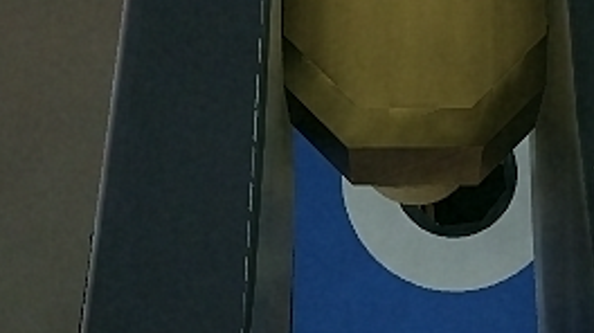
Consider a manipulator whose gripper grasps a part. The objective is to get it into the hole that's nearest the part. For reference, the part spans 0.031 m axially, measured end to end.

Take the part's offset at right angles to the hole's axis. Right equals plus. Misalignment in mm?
0.9 mm
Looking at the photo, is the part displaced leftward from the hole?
No
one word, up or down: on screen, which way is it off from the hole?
down
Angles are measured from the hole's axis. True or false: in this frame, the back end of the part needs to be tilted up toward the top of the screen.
False
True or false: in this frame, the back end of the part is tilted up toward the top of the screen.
True
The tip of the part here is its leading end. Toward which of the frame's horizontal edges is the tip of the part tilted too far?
Toward the bottom edge
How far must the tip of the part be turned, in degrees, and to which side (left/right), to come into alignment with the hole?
7 degrees, right
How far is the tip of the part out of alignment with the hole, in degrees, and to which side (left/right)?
7 degrees, left
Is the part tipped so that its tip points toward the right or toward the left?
Its tip points toward the left.
